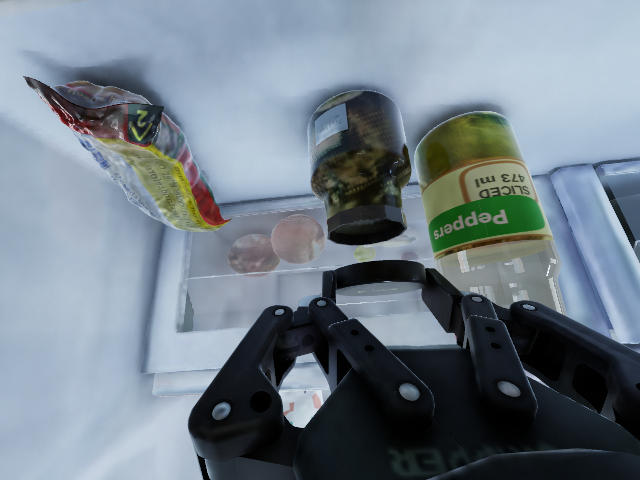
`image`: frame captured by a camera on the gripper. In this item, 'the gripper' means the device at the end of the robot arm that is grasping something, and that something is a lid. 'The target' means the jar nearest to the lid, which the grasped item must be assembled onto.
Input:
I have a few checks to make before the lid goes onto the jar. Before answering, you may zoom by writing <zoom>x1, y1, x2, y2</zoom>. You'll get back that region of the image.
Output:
<zoom>290, 150, 460, 320</zoom>
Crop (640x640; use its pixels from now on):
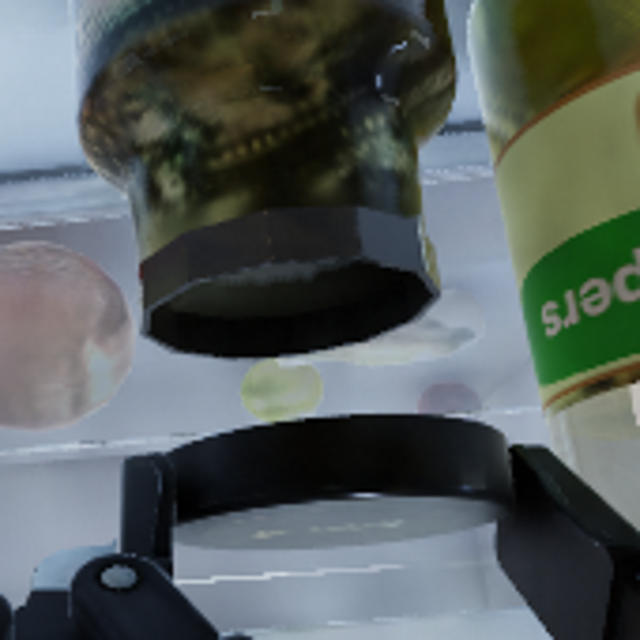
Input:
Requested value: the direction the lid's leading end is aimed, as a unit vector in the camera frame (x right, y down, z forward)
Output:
[-0.04, -0.94, 0.33]
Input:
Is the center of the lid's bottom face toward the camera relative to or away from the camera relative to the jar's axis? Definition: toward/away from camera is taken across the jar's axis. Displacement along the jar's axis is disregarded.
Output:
away
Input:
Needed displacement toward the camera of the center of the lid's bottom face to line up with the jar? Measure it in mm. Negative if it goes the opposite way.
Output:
4
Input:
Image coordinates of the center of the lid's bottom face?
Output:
(323, 457)
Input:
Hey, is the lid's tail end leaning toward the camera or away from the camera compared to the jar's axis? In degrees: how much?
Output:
toward, 1.4°
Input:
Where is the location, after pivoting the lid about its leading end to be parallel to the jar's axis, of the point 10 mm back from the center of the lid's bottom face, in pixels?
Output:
(330, 516)
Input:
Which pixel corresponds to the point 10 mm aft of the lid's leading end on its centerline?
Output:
(329, 516)
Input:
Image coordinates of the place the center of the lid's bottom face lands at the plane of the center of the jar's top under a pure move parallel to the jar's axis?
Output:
(305, 320)
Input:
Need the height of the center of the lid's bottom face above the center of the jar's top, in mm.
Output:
25 mm
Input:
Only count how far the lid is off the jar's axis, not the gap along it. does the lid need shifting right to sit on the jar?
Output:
no
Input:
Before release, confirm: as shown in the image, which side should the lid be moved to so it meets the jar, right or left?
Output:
Left
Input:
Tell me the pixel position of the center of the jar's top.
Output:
(286, 315)
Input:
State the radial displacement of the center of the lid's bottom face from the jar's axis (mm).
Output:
5 mm
